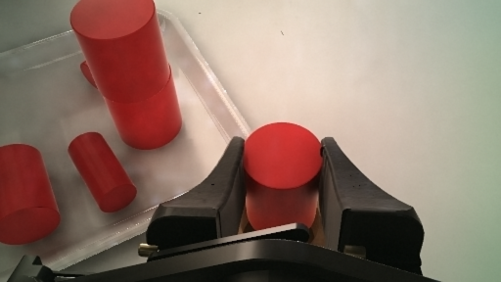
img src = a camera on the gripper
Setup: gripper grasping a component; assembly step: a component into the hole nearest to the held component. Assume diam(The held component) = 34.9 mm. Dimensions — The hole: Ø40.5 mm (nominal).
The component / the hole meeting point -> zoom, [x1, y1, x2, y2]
[210, 102, 390, 282]
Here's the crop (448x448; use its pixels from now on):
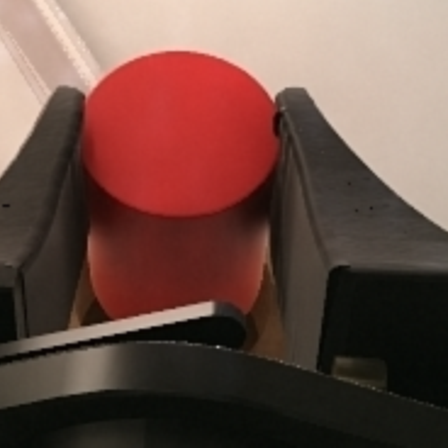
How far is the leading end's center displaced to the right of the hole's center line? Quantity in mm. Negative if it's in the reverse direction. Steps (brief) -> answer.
Leading end at (175, 267), hole at (172, 287)
Gap along the axis ≈ 2.0 mm
Pushed straight in, it lands at (175, 272)
Its miss has a component of 2.5 px to the right
Scale that way ≈ 4.91 px/mm
Offset = 2.5 / 4.91 = 0.5 mm
=> 0.5
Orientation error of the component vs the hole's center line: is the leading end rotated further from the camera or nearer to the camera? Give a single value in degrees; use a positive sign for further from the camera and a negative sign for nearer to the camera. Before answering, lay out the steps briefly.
Leading end at (175, 267)
30 mm back along its center line: (177, 188)
If it were straight, that would be at (180, 189)
The difference has a component of 0.6 px further from the camera
At about 4.64 px/mm, that's 0.6 / 4.64 = 0.1 mm
Its upper end leans asin(0.1 / 30) = 0° that way
=> 0
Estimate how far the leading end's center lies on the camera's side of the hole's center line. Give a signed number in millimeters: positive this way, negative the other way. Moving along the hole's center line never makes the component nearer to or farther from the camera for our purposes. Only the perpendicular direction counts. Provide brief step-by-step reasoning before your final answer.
Leading end at (175, 267), hole at (172, 287)
Gap along the axis ≈ 2.0 mm
Pushed straight in, it lands at (175, 272)
Its miss has a component of 15.9 px further from the camera
Scale that way ≈ 4.39 px/mm
Offset = 15.9 / 4.39 = 3.6 mm
=> -3.6
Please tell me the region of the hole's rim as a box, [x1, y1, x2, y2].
[73, 202, 272, 381]
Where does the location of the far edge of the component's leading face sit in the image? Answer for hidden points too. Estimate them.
(180, 194)
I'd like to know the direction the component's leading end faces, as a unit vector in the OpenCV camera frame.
[0.04, 0.60, 0.80]
